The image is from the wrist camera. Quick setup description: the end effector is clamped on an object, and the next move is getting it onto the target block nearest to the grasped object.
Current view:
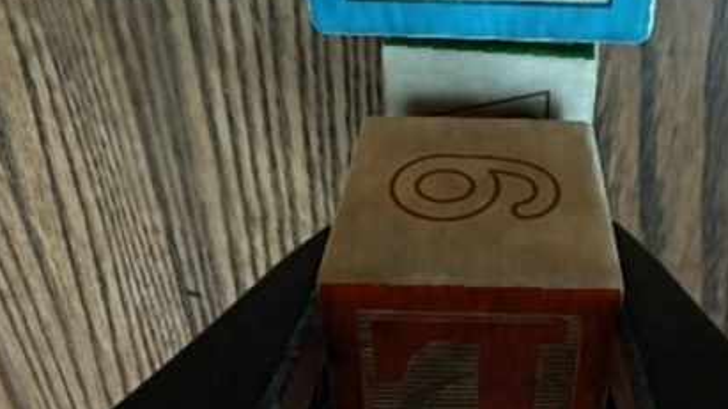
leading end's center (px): (476, 203)
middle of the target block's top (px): (485, 143)
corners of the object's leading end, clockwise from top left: (362, 110), (593, 116), (574, 282), (376, 277)
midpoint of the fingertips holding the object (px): (474, 283)
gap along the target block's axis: 7.0 mm
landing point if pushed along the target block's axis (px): (483, 173)
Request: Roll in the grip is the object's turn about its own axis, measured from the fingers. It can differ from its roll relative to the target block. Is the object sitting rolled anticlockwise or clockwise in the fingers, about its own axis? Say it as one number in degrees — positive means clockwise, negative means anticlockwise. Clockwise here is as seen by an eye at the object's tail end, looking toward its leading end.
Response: 0
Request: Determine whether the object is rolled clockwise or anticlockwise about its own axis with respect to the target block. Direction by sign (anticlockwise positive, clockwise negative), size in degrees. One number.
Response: -1
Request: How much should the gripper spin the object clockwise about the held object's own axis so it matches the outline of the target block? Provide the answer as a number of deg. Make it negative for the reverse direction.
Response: -1
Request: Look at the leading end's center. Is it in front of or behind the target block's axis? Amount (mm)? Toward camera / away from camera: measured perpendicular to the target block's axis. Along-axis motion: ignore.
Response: behind, 5.4 mm
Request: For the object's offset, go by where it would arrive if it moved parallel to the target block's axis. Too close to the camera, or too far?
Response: Too far.
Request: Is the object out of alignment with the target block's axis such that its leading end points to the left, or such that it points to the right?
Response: left
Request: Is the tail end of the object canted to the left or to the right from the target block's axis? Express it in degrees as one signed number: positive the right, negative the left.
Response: 7
